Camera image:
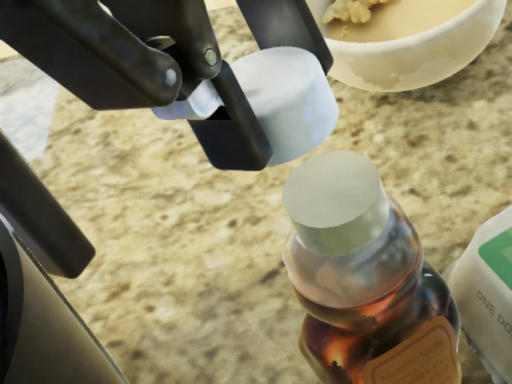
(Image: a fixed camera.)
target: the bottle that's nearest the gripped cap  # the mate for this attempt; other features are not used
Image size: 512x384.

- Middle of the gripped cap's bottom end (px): [279, 127]
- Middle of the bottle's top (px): [330, 187]
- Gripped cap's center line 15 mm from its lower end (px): [264, 91]
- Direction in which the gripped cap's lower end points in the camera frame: [0.32, 0.73, 0.60]
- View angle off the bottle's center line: 43°
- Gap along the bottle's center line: 33.0 mm
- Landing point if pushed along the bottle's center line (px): [303, 191]

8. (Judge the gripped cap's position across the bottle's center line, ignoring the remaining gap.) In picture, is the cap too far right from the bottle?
No

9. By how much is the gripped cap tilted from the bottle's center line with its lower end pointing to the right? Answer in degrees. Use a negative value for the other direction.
+1

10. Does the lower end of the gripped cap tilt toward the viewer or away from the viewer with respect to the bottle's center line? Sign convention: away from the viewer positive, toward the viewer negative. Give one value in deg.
-9

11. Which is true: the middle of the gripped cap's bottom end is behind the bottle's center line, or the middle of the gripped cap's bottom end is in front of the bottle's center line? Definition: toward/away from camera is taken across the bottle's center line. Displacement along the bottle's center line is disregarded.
Behind

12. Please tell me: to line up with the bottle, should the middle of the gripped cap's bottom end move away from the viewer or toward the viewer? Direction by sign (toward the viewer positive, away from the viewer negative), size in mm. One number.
+2.7
